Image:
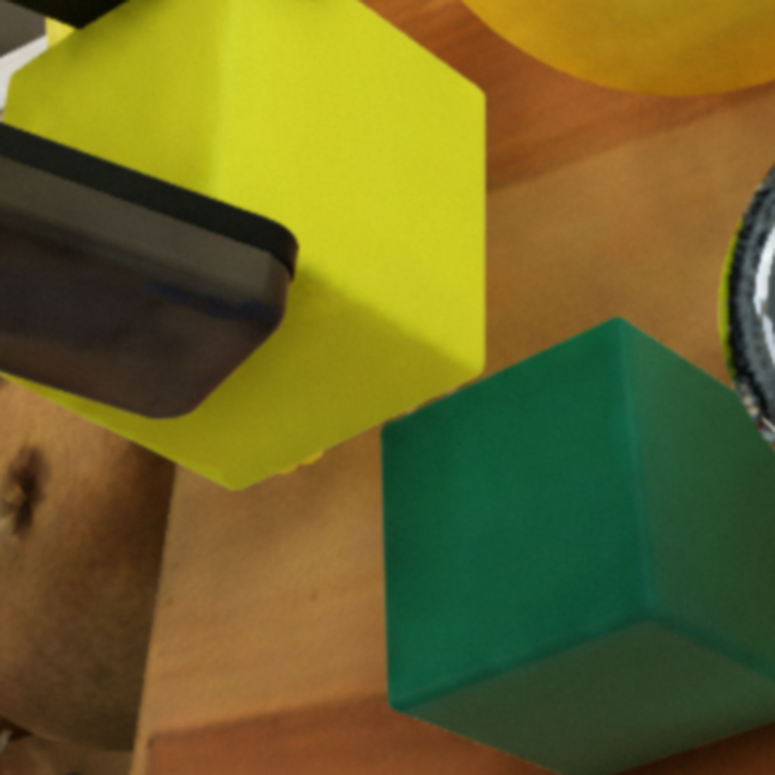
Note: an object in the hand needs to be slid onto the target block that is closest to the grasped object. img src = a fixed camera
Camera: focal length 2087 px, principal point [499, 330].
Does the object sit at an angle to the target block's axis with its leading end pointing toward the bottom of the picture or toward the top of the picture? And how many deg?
Down, 1°
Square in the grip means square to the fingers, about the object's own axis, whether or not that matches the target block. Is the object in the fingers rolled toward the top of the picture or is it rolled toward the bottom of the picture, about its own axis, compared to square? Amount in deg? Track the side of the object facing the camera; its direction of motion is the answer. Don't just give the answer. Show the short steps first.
Across its leading end, its midline runs from [357, 440] to [369, 160]
Square in the fingers, that would run from [346, 445] to [379, 154]
So it's rolled about 5° toward the top of the picture
Answer: Up, 5°
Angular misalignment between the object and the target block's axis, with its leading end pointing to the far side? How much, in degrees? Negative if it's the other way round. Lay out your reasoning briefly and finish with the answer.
If it were straight, the object would be seen about 51° from end-on
It's seen about 55° from end-on
Its back end leans 55 - 51 = 4° to the far side, so its leading end points to the near side
Answer: -4
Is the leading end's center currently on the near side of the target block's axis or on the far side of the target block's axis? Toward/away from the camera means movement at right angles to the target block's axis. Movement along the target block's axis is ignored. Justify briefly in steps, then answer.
Leading end at [363, 294], target block at [500, 509]
Gap along the axis ≈ 18.2 mm
Pushed straight on, it lands at [497, 371]
Its miss has a component of 68.3 px to the far side
Scale that way ≈ 7.7 px/mm
Offset = 68.3 / 7.7 = 8.9 mm
Answer: Far side
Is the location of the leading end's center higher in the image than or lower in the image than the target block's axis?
Higher
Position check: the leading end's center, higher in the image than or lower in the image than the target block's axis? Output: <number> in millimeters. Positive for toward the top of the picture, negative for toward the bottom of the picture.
10.8
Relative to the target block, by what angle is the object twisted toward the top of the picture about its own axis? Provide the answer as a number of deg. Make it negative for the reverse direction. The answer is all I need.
-1
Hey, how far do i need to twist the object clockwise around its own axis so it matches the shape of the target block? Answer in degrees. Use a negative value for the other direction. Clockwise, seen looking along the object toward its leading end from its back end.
-1
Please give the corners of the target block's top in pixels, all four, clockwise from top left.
[373, 422], [620, 307], [650, 612], [380, 713]
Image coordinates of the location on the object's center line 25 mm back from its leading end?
[139, 158]
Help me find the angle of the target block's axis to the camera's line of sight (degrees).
45°
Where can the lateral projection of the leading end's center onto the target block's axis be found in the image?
[361, 439]
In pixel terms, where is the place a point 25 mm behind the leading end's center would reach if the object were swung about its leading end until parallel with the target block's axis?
[146, 168]
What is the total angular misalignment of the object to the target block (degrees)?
4°
